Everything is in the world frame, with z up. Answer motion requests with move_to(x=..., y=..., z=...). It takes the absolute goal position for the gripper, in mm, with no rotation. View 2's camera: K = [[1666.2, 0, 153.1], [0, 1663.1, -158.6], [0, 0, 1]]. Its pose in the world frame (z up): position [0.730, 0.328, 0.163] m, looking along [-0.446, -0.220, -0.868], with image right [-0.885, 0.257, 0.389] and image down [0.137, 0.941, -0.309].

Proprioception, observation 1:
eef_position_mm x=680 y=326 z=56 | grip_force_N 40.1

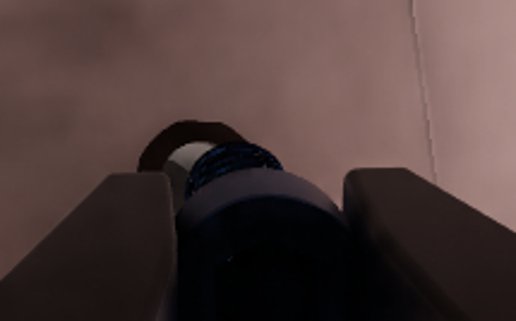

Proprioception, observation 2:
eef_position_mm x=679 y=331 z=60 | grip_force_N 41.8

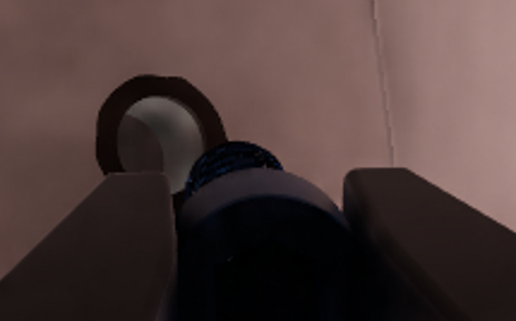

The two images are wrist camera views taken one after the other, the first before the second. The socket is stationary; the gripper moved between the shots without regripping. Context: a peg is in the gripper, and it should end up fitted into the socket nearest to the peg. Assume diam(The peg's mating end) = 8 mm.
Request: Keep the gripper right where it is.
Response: move_to(x=679, y=331, z=60)
